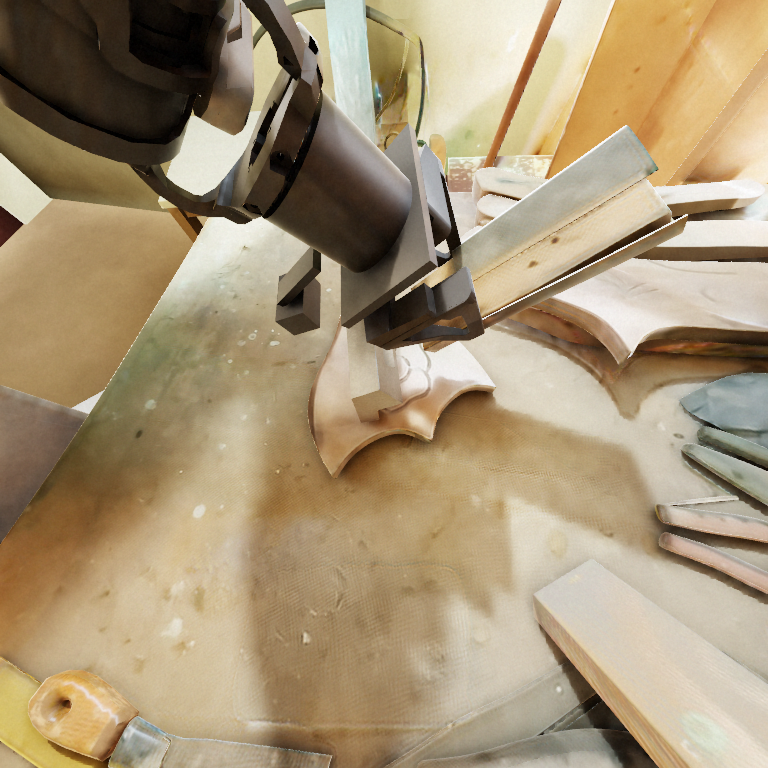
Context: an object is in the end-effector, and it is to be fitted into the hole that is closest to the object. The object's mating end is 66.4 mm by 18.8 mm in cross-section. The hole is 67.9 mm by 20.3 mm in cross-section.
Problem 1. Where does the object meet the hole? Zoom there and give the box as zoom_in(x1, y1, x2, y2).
zoom_in(250, 110, 680, 540)
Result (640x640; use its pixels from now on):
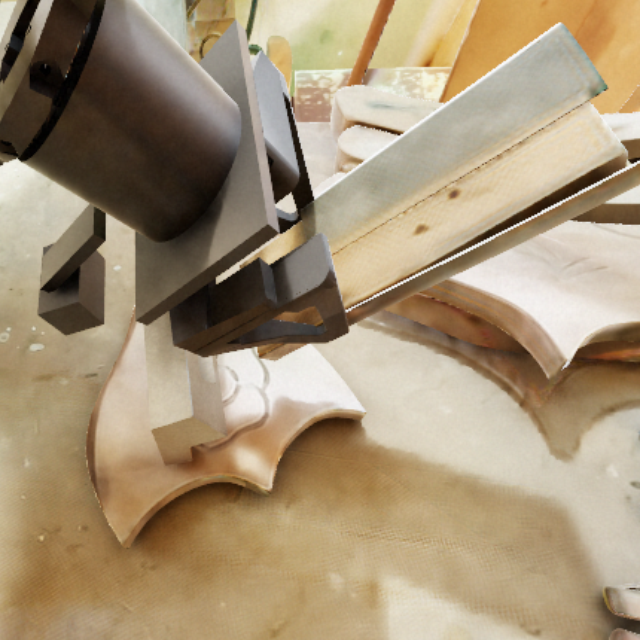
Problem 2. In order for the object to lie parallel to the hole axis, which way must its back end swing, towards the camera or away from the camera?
away
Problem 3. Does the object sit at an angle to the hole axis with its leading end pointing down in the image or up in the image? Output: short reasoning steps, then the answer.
Leading end at (256, 312)
50 mm back along its center line: (333, 265)
If it were straight, that would be at (342, 277)
The difference has a component of 14.7 px up in the image
At about 1.94 px/mm, that's 14.7 / 1.94 = 7.6 mm
Its back end leans asin(7.6 / 50) = 9° that way, so its leading end points down in the image
Answer: down
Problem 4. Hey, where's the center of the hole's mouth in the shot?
(202, 334)
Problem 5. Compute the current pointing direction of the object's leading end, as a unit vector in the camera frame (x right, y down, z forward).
[-0.71, 0.35, 0.61]
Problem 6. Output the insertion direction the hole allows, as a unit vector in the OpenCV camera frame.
[-0.87, 0.28, 0.41]
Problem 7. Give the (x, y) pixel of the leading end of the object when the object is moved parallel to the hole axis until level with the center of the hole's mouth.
(202, 334)
